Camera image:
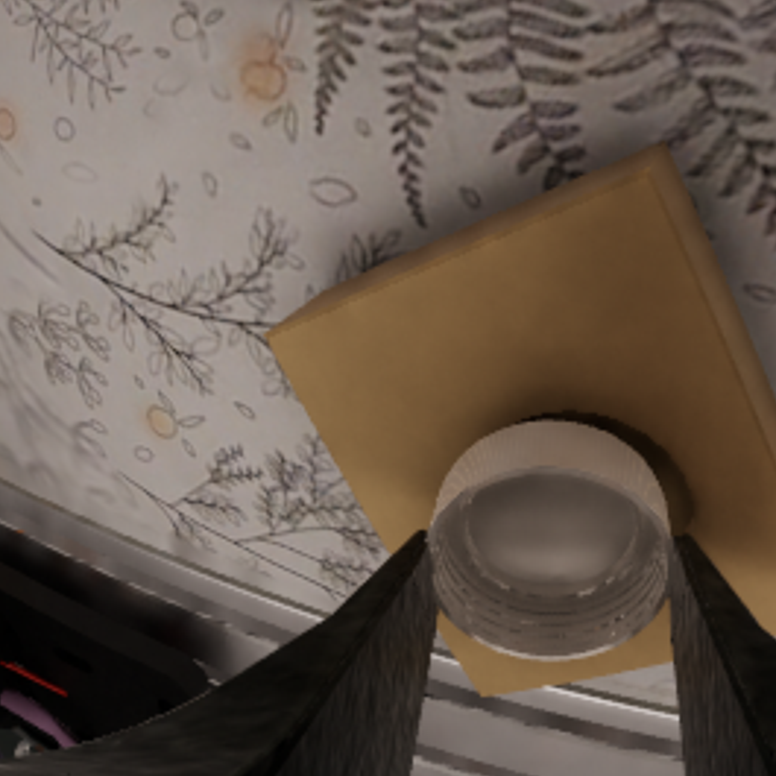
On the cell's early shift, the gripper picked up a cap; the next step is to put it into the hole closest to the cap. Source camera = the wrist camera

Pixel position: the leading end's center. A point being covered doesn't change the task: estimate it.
x=551, y=514

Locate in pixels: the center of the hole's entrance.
x=579, y=512

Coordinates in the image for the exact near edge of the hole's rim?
x=615, y=419

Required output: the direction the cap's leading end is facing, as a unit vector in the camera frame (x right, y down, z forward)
[0.06, -0.30, 0.95]

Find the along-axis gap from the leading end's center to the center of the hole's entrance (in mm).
4.4 mm

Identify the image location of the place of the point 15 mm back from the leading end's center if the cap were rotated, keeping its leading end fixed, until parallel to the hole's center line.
x=531, y=564

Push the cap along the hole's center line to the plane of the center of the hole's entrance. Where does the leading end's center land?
x=557, y=501

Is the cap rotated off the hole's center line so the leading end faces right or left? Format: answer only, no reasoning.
left

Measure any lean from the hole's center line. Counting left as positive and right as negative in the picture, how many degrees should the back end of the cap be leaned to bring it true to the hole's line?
11°
